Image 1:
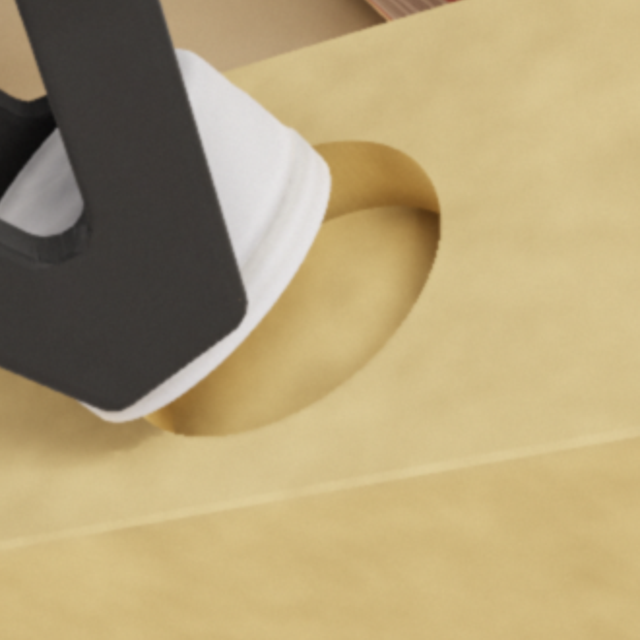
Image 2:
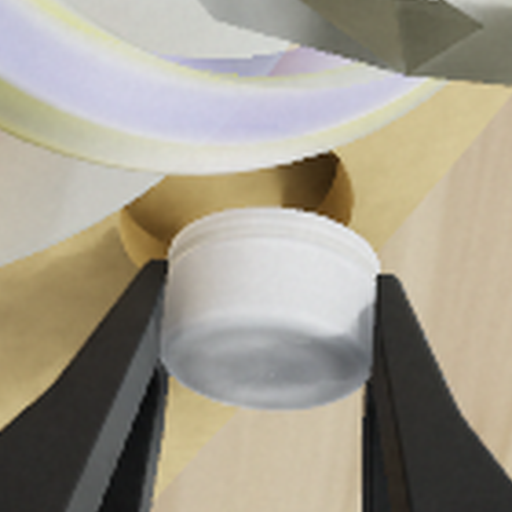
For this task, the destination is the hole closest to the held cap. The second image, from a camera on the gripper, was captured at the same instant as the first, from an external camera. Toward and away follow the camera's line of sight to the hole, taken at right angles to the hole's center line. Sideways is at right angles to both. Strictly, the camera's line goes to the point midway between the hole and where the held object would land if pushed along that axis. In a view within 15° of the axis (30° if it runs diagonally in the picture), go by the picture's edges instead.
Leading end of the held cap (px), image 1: (207, 284)
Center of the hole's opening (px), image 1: (273, 283)
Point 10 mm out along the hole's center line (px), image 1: (215, 213)
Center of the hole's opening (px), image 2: (237, 217)
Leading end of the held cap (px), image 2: (273, 269)
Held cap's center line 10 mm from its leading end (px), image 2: (268, 331)
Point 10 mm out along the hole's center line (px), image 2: (248, 267)
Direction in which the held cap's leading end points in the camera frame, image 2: [0.06, -0.75, 0.66]
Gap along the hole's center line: 7.1 mm
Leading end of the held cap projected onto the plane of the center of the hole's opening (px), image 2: (265, 234)
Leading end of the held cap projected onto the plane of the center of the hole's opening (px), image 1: (248, 333)
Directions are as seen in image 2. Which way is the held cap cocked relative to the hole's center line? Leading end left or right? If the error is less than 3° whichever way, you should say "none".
Right
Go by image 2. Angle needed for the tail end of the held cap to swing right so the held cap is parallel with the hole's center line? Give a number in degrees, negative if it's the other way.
15
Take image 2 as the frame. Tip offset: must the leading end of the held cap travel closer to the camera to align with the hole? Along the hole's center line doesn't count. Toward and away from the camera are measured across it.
Yes
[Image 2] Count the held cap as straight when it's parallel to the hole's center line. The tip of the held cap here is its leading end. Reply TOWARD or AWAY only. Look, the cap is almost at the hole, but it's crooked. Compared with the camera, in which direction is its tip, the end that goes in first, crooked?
TOWARD
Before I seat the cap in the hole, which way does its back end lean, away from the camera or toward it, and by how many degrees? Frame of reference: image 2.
Away from the camera, by 9 degrees.
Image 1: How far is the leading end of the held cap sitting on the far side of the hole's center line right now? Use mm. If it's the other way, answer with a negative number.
-3.3
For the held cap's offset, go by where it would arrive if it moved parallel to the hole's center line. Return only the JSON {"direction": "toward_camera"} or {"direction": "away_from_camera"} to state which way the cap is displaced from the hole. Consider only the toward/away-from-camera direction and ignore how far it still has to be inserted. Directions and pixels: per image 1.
{"direction": "toward_camera"}
